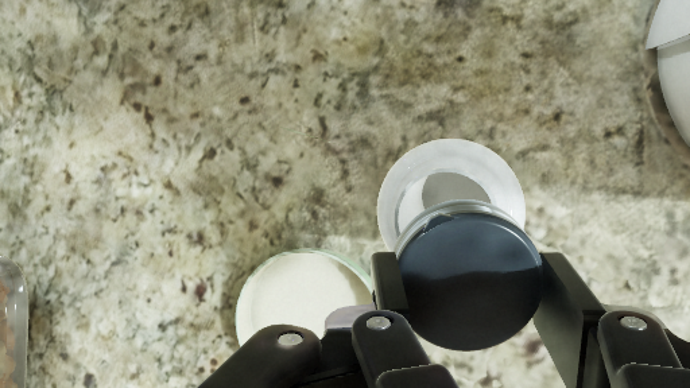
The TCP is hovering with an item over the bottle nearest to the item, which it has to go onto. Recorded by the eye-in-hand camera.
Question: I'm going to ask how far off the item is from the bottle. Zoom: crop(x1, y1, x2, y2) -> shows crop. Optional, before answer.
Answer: crop(310, 118, 580, 388)
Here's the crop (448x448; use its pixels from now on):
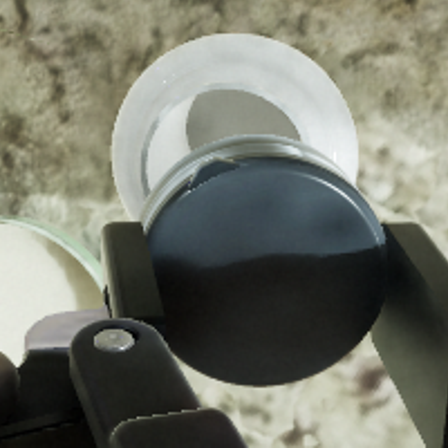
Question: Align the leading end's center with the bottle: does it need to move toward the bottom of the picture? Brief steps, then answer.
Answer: Leading end at (250,245), bottle at (226,168)
Gap along the axis ≈ 10.5 mm
Pushed straight on, it lands at (252,234)
Its miss has a component of 65.1 px toward the bottom of the picture
Scale that way ≈ 5.43 px/mm
Offset = 65.1 / 5.43 = 12.0 mm
Final answer: no
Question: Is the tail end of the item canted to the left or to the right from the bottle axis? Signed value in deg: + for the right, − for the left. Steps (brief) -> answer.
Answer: Leading end at (250,245)
10 mm back along its center line: (260,269)
If it were straight, that would be at (249,256)
The difference has a component of 11.2 px to the right
At about 6.28 px/mm, that's 11.2 / 6.28 = 1.8 mm
Its tail end leans asin(1.8 / 10) = 10° that way, so its leading end points to the left
Final answer: 10
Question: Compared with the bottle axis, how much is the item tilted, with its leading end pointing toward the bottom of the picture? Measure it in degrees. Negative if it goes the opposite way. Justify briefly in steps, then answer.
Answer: Leading end at (250,245)
10 mm back along its center line: (260,269)
If it were straight, that would be at (249,256)
The difference has a component of 12.3 px toward the bottom of the picture
At about 6.08 px/mm, that's 12.3 / 6.08 = 2.0 mm
Its tail end leans asin(2.0 / 10) = 12° that way, so its leading end points toward the top of the picture
Final answer: -12
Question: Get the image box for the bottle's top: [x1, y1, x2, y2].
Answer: [140, 82, 314, 253]
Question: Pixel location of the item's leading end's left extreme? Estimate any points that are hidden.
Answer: (133,248)
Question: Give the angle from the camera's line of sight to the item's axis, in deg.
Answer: 24°
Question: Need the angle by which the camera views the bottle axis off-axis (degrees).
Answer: 7°
